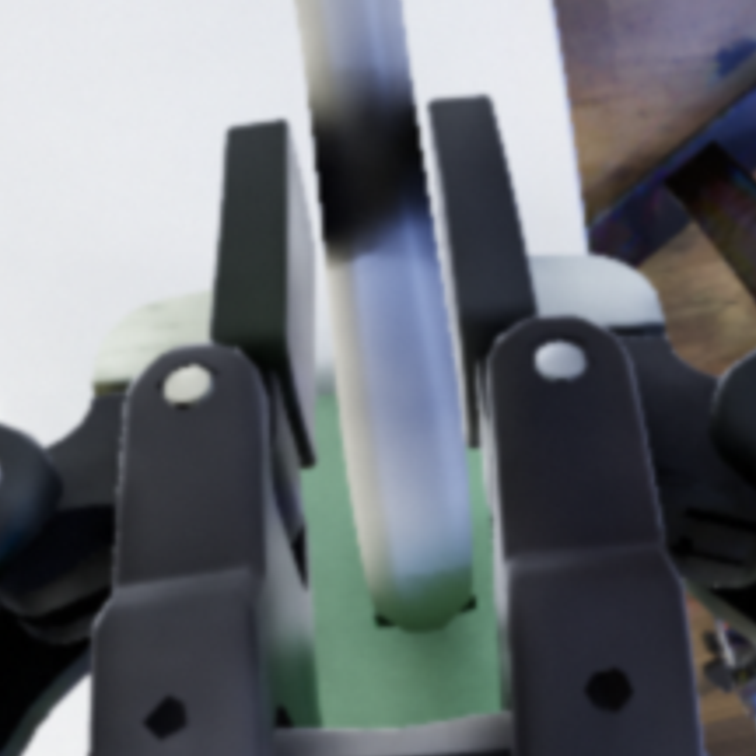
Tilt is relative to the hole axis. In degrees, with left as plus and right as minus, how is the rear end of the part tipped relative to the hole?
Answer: -6°

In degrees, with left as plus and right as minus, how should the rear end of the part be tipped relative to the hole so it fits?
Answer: +6°

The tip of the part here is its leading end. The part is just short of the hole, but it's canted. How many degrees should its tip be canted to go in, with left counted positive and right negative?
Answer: -6°

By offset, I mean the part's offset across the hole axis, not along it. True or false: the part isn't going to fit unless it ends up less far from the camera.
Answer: False

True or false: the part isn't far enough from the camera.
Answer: True
